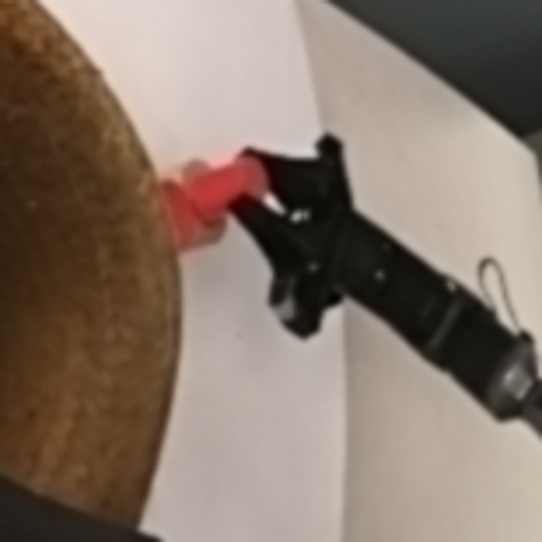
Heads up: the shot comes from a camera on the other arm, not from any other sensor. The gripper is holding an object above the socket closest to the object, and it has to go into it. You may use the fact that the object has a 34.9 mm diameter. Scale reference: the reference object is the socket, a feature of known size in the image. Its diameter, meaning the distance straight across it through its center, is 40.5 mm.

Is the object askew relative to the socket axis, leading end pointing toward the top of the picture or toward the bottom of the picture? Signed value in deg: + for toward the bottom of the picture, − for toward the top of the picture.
-1
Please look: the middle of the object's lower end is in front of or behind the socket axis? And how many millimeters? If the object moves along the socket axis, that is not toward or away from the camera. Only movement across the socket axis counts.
Hard to tell from this view: somewhere between 7.0 mm in front and 14.0 mm behind. A closer look or another angle would help.
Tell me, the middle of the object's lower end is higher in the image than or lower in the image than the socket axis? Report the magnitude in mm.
Can't tell exactly from this view: somewhere between 8.0 mm higher and 3.0 mm lower. I'd look again from closer, or from another side.
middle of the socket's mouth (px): [205, 200]
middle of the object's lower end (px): [204, 196]
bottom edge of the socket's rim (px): [212, 227]
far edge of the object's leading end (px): [216, 192]
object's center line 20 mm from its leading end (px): [225, 189]
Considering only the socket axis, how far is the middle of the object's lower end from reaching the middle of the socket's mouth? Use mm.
Hard to tell at this size: probably 0 to 25 mm. A closer look would help.
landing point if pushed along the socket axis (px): [202, 197]
